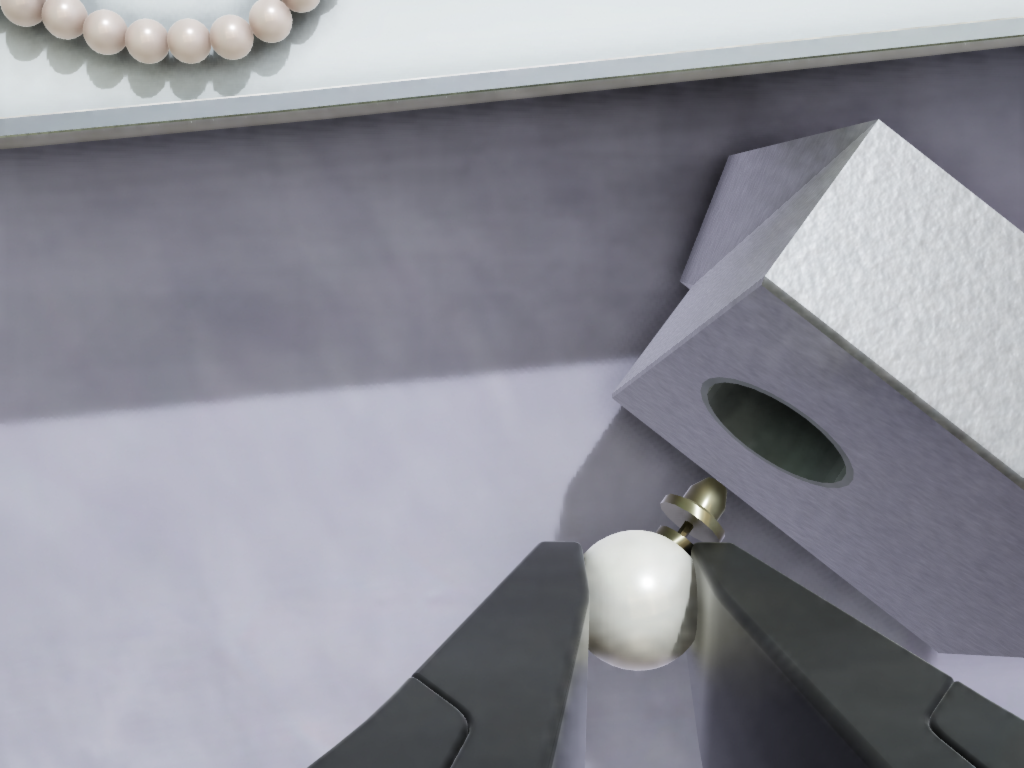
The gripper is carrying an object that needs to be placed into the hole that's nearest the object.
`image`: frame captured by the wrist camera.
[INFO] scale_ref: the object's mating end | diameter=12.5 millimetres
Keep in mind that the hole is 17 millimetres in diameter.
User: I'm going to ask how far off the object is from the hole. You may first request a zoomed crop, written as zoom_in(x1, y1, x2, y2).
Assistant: zoom_in(380, 158, 990, 768)
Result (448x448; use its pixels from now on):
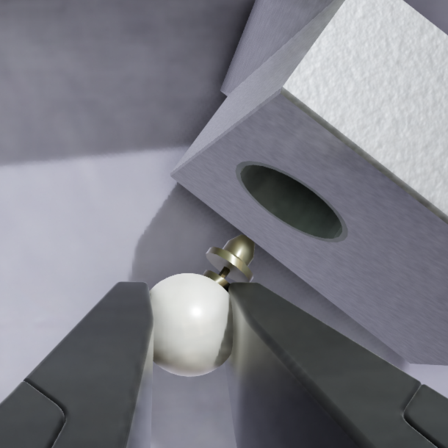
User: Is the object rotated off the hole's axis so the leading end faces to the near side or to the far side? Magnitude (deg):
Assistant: Far side, 1 deg
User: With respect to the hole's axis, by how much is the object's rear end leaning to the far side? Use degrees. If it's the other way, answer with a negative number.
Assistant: -1
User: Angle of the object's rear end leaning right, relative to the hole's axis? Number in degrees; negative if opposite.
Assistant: 0
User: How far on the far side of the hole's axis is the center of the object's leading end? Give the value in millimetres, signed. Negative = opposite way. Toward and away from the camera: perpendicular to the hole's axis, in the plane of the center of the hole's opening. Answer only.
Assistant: -9.5
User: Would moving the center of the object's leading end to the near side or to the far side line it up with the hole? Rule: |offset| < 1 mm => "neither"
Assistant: Far side
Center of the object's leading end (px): (248,238)
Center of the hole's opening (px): (289,202)
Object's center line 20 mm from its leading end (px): (161,362)
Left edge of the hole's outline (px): (241,170)
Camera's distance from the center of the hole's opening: 12.5 cm
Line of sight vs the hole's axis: 69 deg
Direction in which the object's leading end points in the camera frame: [0.60, -0.76, 0.27]
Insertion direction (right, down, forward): [0.59, -0.76, 0.26]
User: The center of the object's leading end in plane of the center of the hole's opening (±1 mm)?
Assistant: No
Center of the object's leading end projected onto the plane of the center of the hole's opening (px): (292,174)
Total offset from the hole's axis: 9.7 mm
